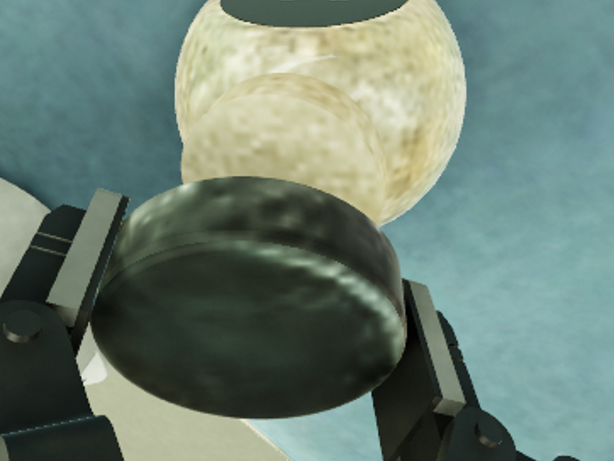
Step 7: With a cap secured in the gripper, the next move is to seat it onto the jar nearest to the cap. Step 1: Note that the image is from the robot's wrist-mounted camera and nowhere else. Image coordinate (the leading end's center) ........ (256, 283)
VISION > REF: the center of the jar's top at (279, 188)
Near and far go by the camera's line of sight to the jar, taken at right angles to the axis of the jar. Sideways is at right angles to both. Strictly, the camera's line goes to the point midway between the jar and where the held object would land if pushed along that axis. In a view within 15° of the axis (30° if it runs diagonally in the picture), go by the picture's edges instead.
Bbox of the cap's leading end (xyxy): [109, 176, 400, 361]

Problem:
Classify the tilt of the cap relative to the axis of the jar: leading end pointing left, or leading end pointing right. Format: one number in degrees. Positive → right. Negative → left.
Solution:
-13

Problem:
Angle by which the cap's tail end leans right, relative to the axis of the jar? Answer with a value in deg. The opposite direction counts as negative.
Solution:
+13

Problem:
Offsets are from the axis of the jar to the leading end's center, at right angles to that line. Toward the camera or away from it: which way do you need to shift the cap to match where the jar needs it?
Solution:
Toward

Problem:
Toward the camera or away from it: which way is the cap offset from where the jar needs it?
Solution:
Away
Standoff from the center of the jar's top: 0.0312 m
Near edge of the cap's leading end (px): (303, 183)
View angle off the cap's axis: 52°

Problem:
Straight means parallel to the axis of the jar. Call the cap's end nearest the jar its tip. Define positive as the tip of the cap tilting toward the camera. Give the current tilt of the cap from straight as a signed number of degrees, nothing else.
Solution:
4

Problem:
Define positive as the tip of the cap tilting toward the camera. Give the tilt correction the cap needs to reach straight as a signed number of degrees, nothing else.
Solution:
-4
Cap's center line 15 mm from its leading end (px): (250, 340)
